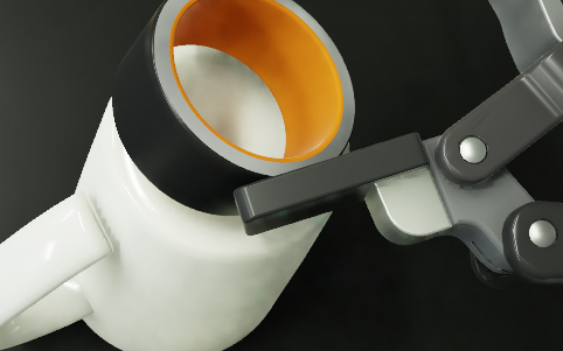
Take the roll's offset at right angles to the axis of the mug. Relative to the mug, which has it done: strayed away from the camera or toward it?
toward
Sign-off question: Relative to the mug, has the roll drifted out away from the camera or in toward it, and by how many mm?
In toward the camera, 3.9 mm
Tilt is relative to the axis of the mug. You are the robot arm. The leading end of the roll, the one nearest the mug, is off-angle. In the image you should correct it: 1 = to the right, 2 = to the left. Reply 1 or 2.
1
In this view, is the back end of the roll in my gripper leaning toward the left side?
No
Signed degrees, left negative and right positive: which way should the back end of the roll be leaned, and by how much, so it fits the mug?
-12.0°
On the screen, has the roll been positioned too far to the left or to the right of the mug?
It has been positioned too far to the left.
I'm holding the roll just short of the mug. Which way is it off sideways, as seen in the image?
Left.
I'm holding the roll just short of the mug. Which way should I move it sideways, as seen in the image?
Right.
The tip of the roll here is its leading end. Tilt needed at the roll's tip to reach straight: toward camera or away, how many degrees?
Away, 9.9°
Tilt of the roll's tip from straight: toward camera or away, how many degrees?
Toward, 9.9°
